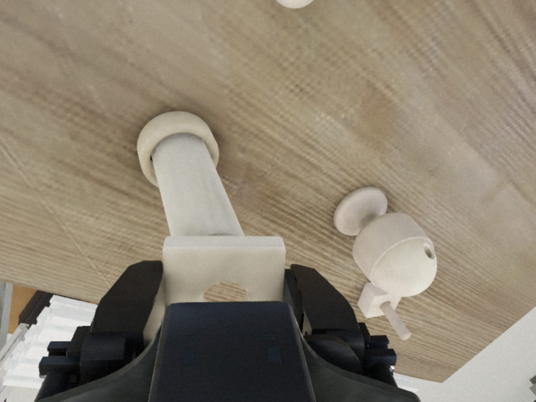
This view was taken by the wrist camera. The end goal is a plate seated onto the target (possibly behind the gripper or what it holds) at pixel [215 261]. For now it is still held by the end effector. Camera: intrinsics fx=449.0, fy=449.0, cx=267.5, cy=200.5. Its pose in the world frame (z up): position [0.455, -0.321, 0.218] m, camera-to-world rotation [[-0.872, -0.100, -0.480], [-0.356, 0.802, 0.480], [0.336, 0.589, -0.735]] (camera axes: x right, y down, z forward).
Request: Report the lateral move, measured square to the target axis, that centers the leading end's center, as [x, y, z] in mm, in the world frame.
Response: [0.8, -2.1, 0.0]

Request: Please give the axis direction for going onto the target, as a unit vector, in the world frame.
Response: [0.00, 0.00, -1.00]

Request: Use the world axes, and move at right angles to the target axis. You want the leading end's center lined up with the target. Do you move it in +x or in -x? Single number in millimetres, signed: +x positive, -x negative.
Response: 1

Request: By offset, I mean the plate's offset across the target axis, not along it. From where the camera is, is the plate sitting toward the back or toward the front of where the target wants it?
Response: back

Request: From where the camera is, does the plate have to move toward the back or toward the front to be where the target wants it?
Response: front

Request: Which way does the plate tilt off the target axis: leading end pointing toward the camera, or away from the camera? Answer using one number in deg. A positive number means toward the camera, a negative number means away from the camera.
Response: -19

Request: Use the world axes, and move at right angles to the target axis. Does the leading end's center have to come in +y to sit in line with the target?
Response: no

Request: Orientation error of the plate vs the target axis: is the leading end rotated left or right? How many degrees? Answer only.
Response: 10° right

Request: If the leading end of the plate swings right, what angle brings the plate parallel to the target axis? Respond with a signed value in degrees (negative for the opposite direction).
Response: -10

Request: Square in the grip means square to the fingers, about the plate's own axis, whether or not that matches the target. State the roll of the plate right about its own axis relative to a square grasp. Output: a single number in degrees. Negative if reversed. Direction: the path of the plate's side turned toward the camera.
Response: -1
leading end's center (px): (224, 287)
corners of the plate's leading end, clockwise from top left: (164, 234), (282, 233), (276, 334), (169, 338)
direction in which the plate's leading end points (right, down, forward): [-0.10, -0.37, 0.92]
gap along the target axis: 13 mm
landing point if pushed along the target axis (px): (216, 265)
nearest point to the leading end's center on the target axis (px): (224, 284)
